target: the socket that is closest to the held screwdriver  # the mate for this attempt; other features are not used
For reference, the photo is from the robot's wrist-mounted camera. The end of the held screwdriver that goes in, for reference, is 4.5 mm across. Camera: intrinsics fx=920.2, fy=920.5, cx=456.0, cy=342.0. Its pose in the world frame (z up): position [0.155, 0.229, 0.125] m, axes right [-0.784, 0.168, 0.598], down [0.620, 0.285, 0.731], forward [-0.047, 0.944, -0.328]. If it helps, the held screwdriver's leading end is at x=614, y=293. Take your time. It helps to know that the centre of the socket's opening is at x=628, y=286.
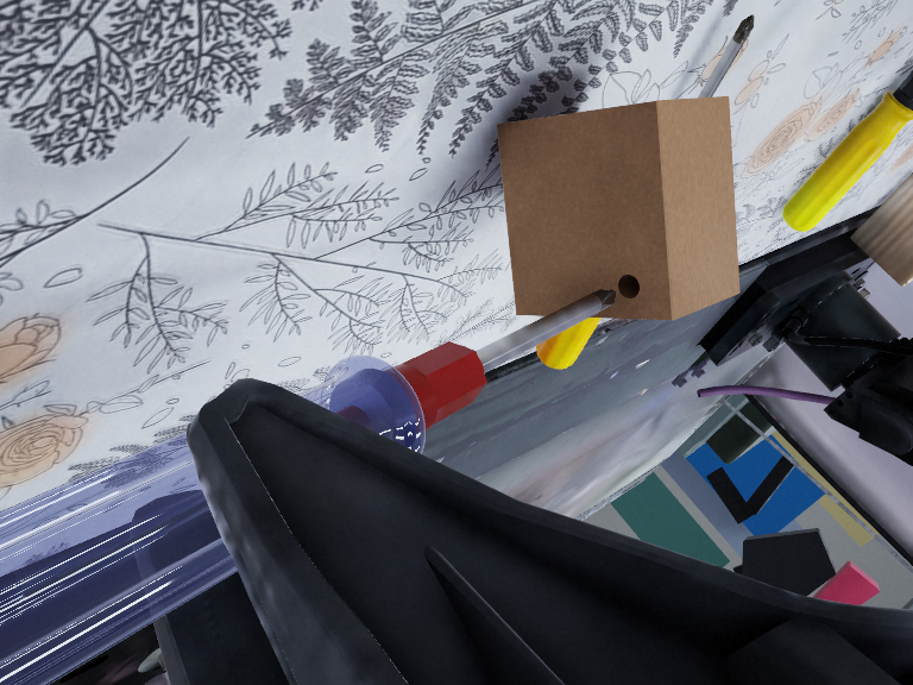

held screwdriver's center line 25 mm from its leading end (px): x=557, y=322
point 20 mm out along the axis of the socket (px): x=580, y=302
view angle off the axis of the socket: 33°
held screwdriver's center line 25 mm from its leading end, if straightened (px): x=550, y=314
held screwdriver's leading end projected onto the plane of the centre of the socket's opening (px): x=622, y=290
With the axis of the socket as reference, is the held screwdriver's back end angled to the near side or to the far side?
near side
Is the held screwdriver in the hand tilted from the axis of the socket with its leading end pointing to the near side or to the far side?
far side
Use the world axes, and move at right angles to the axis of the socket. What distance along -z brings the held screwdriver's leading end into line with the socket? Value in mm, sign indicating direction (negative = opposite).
-1
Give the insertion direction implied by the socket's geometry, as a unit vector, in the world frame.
[-0.69, 0.73, 0.00]
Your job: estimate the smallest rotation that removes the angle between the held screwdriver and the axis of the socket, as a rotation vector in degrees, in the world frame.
[4, 4, 0]
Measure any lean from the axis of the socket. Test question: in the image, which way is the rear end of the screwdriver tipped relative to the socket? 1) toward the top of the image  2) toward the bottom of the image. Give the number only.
2
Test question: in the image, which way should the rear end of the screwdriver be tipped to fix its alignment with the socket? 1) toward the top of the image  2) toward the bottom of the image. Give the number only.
1
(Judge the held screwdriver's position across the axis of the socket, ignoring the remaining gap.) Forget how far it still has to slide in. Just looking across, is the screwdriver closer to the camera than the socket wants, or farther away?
farther away
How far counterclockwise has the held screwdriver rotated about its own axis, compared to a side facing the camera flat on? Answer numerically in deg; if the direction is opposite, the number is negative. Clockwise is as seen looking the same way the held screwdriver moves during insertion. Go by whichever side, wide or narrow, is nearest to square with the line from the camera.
-24
